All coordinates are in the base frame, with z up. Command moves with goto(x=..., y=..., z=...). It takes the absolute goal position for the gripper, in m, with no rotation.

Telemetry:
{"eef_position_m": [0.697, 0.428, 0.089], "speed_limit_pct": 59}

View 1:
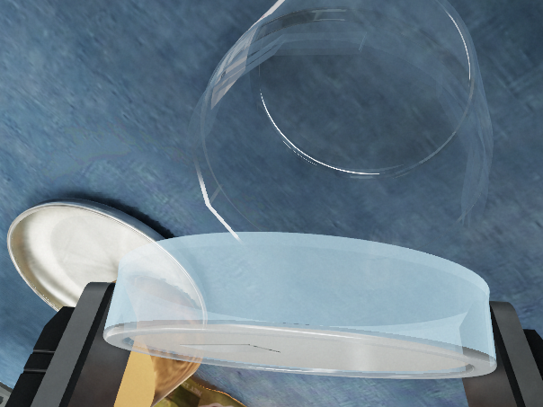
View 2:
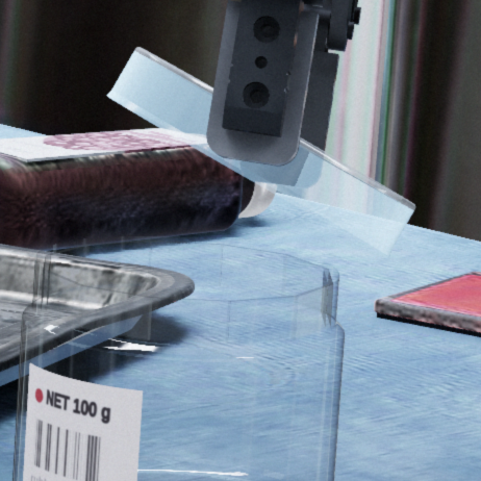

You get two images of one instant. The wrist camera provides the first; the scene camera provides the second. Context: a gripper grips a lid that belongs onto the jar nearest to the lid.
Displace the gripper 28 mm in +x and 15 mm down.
goto(x=0.725, y=0.428, z=0.074)

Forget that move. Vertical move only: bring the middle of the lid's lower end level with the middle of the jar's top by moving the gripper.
goto(x=0.697, y=0.428, z=0.064)

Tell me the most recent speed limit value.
59%
